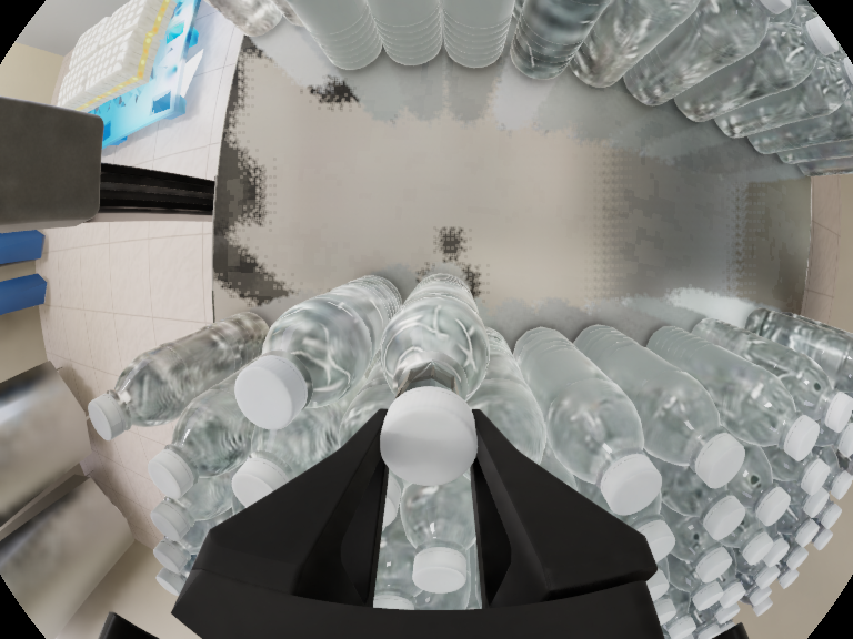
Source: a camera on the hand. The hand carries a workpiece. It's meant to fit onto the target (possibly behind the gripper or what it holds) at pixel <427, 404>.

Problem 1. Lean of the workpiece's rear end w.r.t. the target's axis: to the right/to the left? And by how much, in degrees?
1° right
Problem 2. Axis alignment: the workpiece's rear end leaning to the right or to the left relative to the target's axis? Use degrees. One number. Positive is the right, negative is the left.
1
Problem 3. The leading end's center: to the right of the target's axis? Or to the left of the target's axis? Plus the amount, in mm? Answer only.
1.8 mm right
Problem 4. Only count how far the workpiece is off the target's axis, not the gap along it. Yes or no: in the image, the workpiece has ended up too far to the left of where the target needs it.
No
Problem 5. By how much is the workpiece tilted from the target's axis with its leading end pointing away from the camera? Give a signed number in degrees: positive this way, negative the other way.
0
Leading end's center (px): (430, 425)
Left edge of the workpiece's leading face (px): (385, 419)
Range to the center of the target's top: 12.3 cm
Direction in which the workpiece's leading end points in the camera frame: [0.05, -0.23, 0.97]
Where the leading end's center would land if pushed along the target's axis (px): (432, 406)
